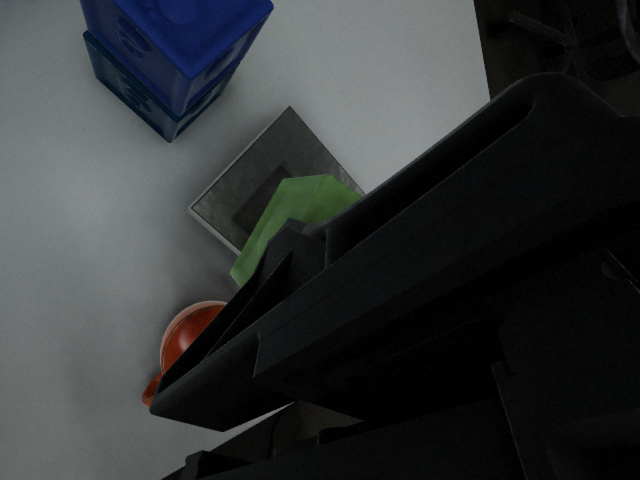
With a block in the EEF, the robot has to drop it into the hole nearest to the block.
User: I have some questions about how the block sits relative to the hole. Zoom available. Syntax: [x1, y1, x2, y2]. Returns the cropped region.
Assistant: [70, 90, 410, 430]
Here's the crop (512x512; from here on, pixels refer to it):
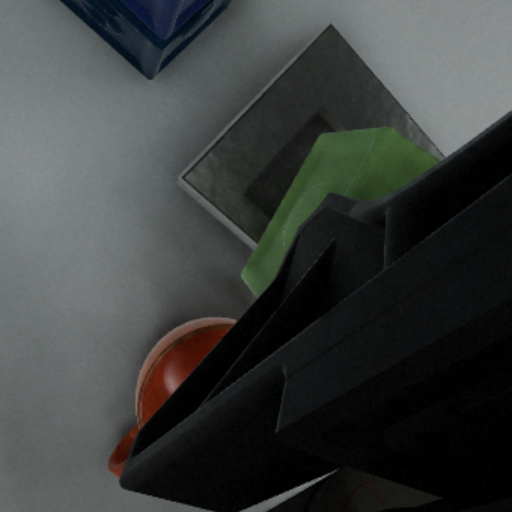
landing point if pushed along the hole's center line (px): [291, 232]
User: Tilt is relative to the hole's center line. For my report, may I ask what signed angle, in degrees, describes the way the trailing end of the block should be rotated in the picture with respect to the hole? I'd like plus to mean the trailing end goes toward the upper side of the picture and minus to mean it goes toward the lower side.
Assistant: +6.1°
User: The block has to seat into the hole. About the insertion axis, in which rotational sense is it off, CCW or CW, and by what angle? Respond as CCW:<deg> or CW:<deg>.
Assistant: CCW:13.5
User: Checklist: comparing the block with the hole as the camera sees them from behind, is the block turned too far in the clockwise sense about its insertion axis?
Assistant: No
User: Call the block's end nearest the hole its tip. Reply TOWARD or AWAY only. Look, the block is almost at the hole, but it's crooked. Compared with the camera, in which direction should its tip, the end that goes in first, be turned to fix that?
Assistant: TOWARD
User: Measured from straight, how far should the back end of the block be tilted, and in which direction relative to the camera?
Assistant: 3.8°, away from the camera
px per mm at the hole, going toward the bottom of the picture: 2.2
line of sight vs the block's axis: 22.9 deg
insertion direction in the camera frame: [-0.47, -0.03, 0.88]
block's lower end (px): [346, 239]
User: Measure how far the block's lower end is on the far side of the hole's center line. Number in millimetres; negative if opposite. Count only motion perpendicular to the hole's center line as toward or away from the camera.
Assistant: -17
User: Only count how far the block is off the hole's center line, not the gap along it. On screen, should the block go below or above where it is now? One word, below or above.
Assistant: above
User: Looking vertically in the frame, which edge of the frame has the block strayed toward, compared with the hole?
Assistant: The bottom edge
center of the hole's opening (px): [326, 189]
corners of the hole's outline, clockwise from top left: [322, 103], [399, 186], [330, 273], [241, 193]
